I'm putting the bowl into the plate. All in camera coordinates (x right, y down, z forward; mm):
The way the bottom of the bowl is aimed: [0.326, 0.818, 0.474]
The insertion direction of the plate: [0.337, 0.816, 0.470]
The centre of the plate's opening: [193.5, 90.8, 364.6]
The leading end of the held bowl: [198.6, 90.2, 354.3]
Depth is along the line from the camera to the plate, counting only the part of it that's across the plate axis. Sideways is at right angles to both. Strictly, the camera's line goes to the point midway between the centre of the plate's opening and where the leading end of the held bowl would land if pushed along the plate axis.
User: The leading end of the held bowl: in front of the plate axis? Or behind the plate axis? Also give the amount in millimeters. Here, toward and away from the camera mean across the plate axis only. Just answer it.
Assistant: In front, 5.8 mm
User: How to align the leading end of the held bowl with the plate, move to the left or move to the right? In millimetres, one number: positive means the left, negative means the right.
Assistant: 9.2
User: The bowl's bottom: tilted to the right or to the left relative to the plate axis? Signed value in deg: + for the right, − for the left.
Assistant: -1
